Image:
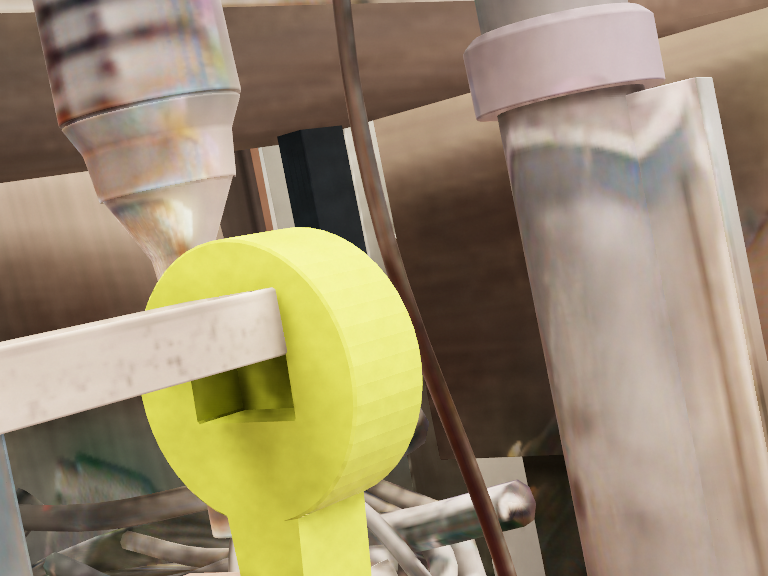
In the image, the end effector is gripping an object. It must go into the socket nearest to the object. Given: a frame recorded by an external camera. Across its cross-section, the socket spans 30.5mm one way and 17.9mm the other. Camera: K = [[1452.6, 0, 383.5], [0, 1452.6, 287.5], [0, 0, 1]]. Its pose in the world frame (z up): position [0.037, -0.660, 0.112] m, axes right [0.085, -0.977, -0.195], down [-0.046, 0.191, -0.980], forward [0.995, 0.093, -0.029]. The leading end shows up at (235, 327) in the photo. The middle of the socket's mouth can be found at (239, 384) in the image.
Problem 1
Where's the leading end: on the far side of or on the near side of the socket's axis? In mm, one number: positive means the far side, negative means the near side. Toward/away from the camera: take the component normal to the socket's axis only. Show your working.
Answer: Leading end at (235, 327), socket at (239, 384)
Gap along the axis ≈ 0.3 mm
Pushed straight in, it lands at (236, 327)
Its miss has a component of 11.5 px to the near side
Scale that way ≈ 3.2 px/mm
Offset = 11.5 / 3.2 = 3.6 mm
So: -3.6

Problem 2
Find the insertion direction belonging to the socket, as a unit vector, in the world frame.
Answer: [0.85, -0.53, 0.00]

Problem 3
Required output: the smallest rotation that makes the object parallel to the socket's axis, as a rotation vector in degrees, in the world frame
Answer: [0, 0, -1]

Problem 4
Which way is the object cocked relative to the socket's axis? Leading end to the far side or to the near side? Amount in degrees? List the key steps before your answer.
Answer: Leading end at (235, 327)
50 mm back along its center line: (70, 368)
If it were straight, that would be at (67, 368)
The difference has a component of 3.0 px to the near side
At about 3.31 px/mm, that's 3.0 / 3.31 = 0.9 mm
Its back end leans asin(0.9 / 50) = 1° that way, so its leading end points to the far side
So: 1° to the far side

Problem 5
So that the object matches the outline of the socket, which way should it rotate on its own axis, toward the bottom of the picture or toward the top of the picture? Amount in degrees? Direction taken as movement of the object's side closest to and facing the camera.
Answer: 3° down

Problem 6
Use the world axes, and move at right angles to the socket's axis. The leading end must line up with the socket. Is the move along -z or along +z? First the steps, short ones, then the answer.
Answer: Move toward the bottom of the picture ≈ 12.7 mm, along [-0.04, -0.07, -1.00]
Move to the far side ≈ 3.6 mm, along [0.53, 0.85, -0.08]
z: 12.7 × -1.0 + 3.6 × -0.08 = -13.0 mm
So: -z

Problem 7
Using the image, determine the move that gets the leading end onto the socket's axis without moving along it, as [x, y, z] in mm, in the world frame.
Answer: [1.4, 2.2, -12.9]

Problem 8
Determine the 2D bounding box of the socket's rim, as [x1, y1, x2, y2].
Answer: [185, 341, 296, 424]

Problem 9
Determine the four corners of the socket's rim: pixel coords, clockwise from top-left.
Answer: (185, 349), (283, 341), (296, 420), (197, 424)

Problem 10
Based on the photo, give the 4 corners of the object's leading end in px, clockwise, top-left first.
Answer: (185, 302), (275, 286), (288, 354), (197, 366)

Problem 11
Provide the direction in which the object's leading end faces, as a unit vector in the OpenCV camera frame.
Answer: [0.58, -0.14, 0.81]

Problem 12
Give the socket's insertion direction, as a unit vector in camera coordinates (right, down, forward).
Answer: [0.59, -0.14, 0.80]

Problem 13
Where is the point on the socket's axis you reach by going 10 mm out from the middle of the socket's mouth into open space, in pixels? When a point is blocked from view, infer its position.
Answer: (209, 392)

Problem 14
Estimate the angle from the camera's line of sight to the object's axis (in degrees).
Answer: 42
